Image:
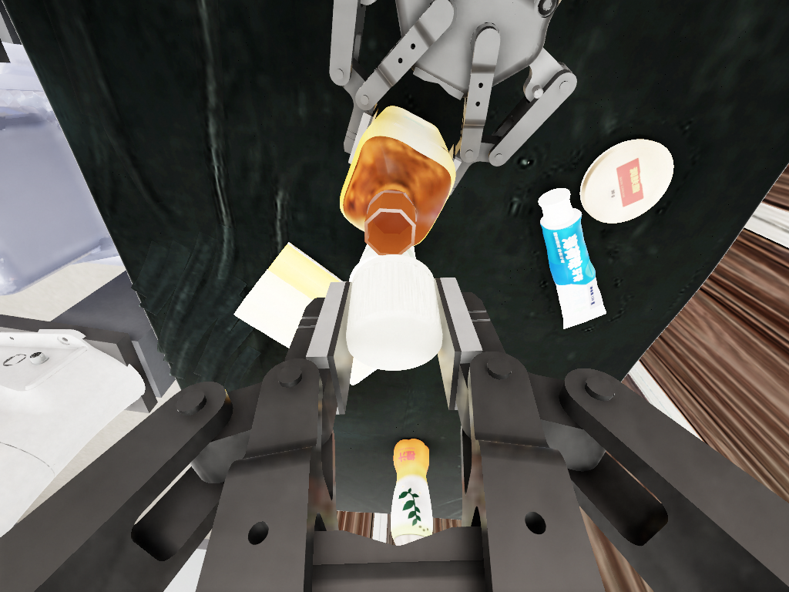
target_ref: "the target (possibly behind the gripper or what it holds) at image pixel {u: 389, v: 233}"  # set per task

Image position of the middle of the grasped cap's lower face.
[393, 287]

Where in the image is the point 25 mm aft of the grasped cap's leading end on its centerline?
[394, 345]

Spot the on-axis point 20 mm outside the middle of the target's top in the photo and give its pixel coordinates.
[387, 255]

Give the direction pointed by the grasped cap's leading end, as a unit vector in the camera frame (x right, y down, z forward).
[-0.02, -0.70, 0.71]

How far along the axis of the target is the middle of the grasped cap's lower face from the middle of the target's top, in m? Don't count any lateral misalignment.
0.0337 m

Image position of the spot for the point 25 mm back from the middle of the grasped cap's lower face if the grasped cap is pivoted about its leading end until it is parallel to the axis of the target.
[389, 335]

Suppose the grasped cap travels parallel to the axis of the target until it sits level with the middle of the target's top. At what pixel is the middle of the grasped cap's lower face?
[396, 245]

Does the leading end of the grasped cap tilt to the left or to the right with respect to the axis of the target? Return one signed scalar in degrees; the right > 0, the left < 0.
-4

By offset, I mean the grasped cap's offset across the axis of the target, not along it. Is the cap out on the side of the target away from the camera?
Yes

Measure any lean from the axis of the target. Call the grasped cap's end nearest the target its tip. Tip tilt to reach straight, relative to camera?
9° away from the camera.

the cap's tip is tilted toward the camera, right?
yes
